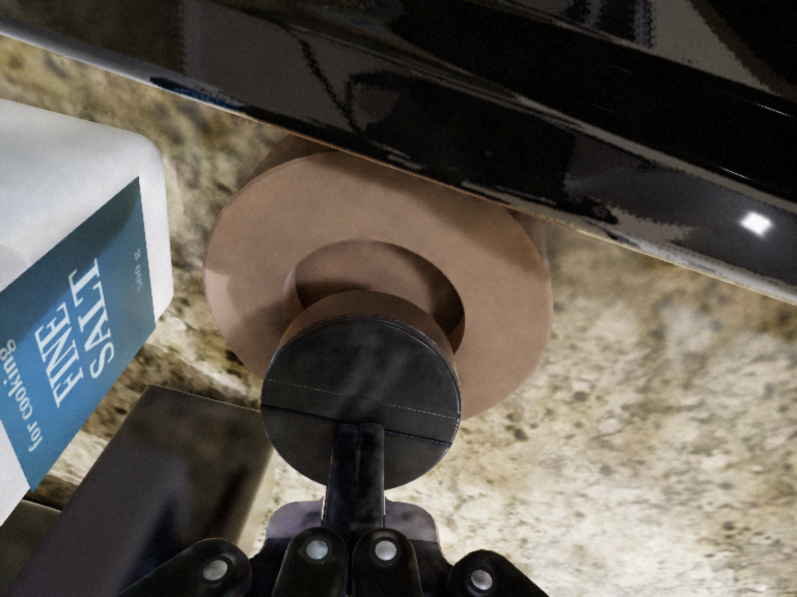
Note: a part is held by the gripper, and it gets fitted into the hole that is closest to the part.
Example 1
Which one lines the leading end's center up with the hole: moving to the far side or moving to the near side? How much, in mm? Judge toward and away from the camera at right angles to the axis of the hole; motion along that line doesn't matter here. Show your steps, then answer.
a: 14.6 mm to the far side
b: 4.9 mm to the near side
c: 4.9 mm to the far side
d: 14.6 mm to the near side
Leading end at x=365, y=373, hole at x=372, y=318
Gap along the axis ≈ 8.7 mm
Pushed straight in, it lands at x=370, y=353
Its miss has a component of 34.1 px to the far side
Scale that way ≈ 2.33 px/mm
Offset = 34.1 / 2.33 = 14.6 mm
=> d
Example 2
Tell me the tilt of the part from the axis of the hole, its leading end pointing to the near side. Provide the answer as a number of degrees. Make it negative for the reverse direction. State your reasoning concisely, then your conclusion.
Leading end at x=365, y=373
20 mm back along its center line: x=360, y=410
If it were straight, that would be at x=351, y=425
The difference has a component of 14.0 px to the near side
At about 2.29 px/mm, that's 14.0 / 2.29 = 6.1 mm
Its rear end leans asin(6.1 / 20) = 18° that way, so its leading end points to the far side
=> -18
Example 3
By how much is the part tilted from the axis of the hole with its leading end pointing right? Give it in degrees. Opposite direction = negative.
-4
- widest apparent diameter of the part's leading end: 179 px
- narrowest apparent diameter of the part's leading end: 157 px
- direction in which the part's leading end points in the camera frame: [0.01, -0.37, 0.93]
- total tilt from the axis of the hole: 18°
